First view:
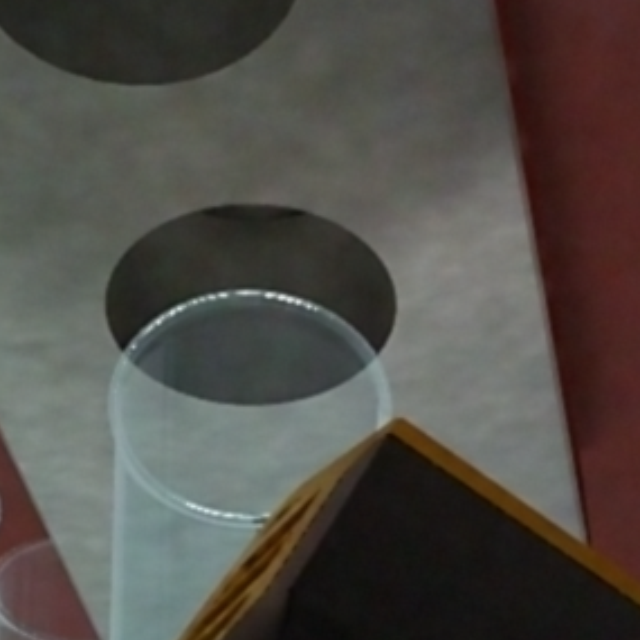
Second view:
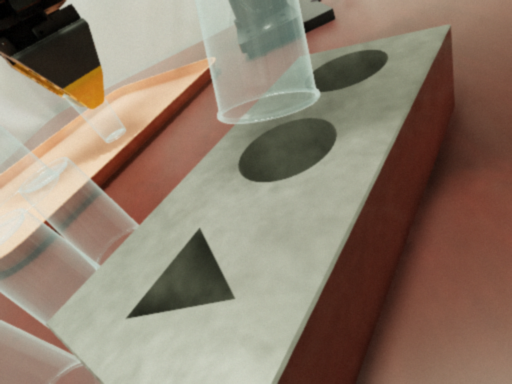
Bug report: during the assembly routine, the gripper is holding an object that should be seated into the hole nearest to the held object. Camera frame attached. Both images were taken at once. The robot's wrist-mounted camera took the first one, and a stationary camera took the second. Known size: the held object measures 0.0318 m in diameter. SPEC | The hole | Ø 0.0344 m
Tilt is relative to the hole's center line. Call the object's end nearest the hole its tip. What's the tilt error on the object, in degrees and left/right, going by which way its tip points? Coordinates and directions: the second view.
11° left
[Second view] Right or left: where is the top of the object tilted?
right
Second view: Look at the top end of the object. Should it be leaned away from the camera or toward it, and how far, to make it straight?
Toward the camera, 9 degrees
